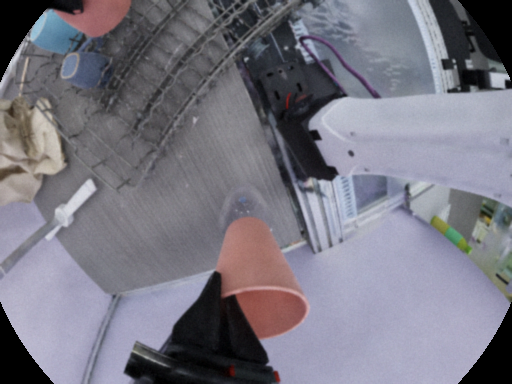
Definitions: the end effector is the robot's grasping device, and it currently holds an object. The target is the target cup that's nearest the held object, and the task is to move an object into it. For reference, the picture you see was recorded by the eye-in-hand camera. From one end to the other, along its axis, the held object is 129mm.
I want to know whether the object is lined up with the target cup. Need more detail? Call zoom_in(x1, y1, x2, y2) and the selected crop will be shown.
zoom_in(160, 140, 400, 380)
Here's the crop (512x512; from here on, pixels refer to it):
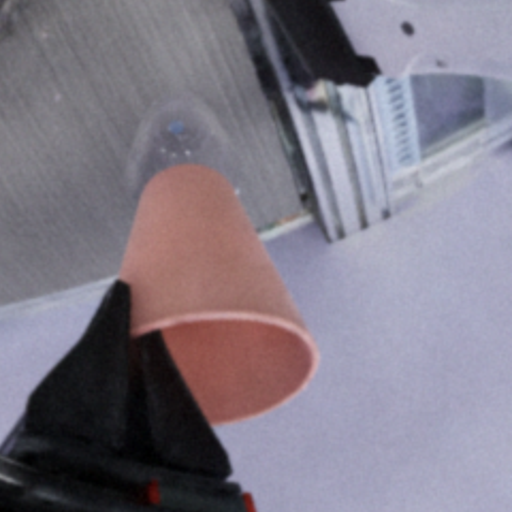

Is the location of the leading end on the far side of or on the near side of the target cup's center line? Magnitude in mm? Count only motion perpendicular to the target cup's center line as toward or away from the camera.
5.2 mm to the near side

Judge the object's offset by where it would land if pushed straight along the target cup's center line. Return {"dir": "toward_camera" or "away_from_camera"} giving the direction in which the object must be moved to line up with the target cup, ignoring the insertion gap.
{"dir": "away_from_camera"}

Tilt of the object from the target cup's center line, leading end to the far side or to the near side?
far side
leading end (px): (188,204)
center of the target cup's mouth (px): (183,180)
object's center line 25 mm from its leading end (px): (190,228)
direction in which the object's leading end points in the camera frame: [-0.10, -0.36, 0.93]
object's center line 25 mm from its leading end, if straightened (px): (190,230)
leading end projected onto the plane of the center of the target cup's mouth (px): (184,173)
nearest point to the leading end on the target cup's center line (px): (186,210)
